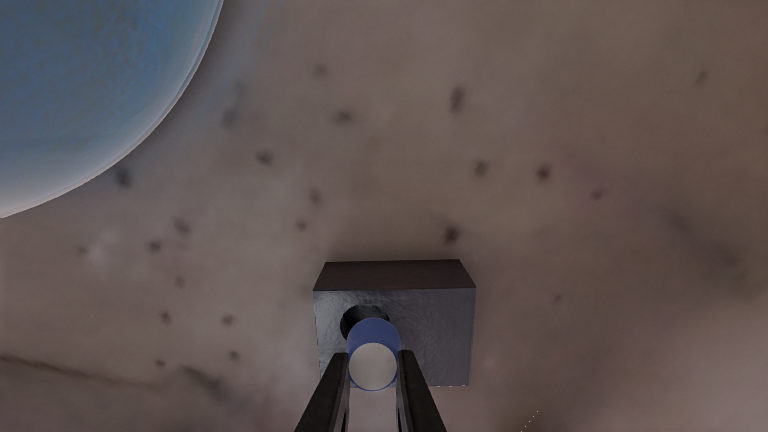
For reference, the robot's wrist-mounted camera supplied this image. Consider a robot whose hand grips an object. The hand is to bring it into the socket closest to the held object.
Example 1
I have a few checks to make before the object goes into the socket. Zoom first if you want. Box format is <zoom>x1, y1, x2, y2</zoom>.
<zoom>290, 272, 450, 432</zoom>
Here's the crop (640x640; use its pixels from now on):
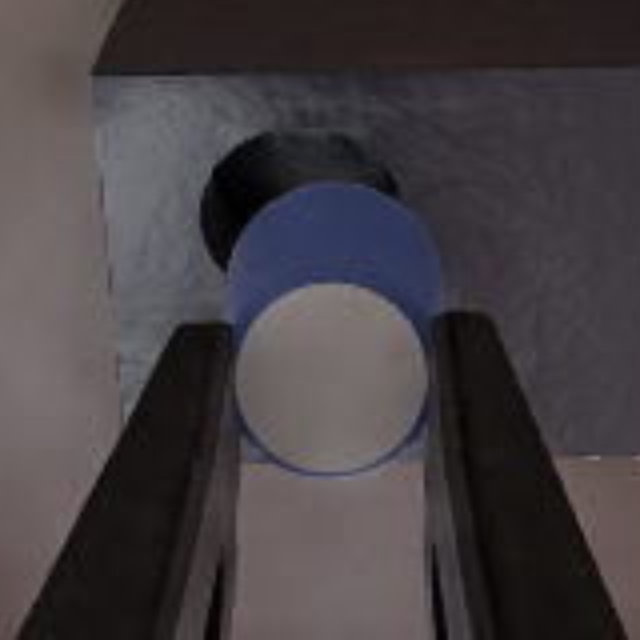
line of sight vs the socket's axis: 35 degrees
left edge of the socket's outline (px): [199, 211]
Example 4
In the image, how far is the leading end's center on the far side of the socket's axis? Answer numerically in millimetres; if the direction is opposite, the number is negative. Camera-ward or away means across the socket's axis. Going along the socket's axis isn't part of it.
-2.3
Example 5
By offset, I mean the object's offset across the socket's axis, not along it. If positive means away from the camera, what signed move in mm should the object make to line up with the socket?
+2.3 mm
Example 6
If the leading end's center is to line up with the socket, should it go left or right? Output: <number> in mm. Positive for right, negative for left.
-3.7
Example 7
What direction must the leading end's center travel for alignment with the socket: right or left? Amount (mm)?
3.7 mm left
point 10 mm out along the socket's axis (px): [295, 283]
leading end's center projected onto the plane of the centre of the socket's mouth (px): [338, 200]
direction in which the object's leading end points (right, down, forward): [-0.02, -0.02, 1.00]
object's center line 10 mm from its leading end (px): [332, 342]
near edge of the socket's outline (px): [307, 126]
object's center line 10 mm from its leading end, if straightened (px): [330, 369]
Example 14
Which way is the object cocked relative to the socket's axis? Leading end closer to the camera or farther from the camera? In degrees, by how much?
14 degrees farther
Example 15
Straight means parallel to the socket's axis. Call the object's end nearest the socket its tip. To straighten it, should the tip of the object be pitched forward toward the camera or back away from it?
The tip should be pitched forward toward the camera.
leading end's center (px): [334, 287]
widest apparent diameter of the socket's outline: 205 px
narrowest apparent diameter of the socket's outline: 177 px
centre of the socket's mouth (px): [301, 217]
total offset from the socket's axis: 4.3 mm
